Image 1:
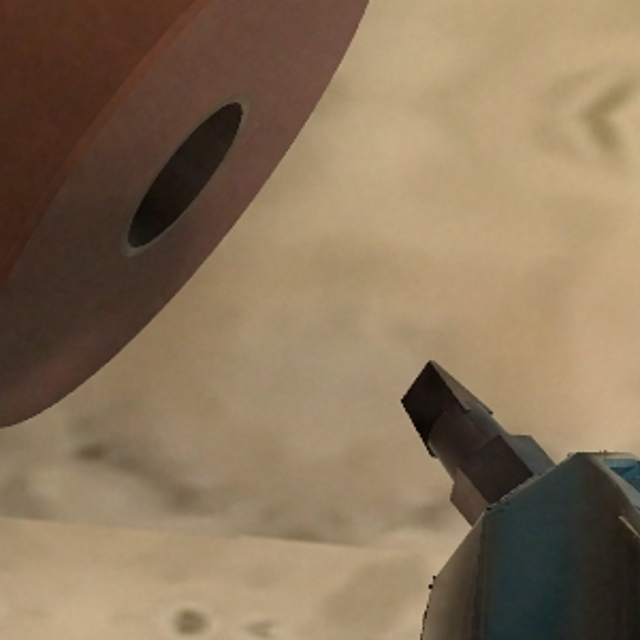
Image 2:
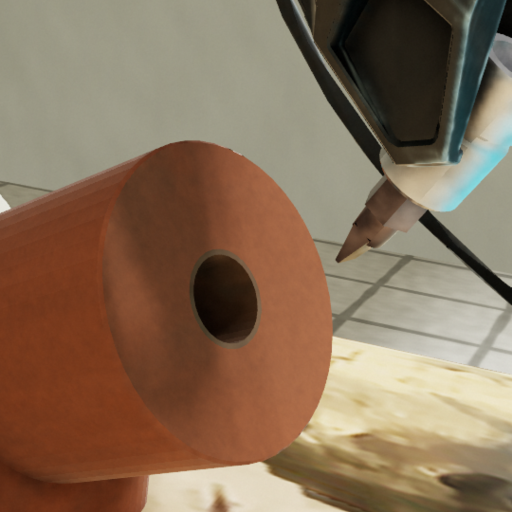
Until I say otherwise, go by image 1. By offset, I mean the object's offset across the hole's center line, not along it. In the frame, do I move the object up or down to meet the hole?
up
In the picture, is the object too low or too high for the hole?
It's too low in the picture.
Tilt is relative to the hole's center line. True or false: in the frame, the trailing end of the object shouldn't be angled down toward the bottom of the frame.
True
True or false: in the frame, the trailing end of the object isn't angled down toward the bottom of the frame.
False
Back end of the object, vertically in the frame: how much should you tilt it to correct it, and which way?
10°, up
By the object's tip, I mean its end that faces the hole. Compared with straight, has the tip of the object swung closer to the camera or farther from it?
farther
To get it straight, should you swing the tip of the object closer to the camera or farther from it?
closer
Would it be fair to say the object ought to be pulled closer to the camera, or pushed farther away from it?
pushed
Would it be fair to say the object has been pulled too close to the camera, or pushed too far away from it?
pulled
